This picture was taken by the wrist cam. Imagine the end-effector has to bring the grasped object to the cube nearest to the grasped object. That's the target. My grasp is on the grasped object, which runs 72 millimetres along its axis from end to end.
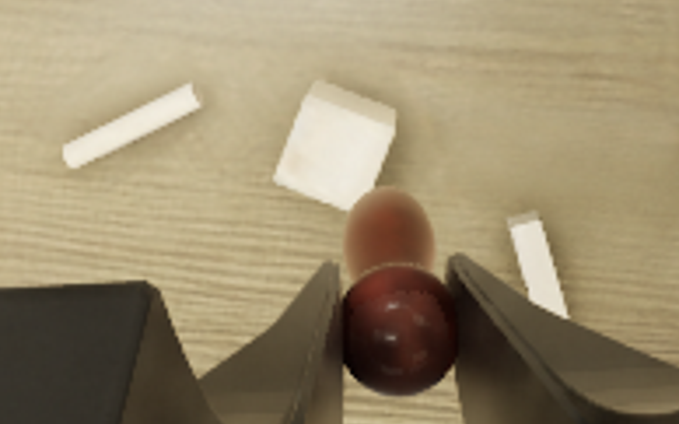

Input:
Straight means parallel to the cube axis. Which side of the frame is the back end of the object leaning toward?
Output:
Right
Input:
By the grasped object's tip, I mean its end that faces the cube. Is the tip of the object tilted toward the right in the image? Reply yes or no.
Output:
no
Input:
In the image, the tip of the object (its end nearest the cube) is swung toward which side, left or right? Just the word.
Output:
left
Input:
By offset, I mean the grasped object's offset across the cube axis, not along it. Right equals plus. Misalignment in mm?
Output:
18 mm
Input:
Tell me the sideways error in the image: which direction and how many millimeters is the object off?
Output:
Right, 18 mm
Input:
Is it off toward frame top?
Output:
Yes
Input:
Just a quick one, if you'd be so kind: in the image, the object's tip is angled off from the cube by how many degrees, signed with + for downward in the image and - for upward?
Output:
+6°
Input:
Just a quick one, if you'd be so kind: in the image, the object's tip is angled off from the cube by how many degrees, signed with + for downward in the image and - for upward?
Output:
+6°
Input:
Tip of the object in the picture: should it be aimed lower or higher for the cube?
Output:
higher
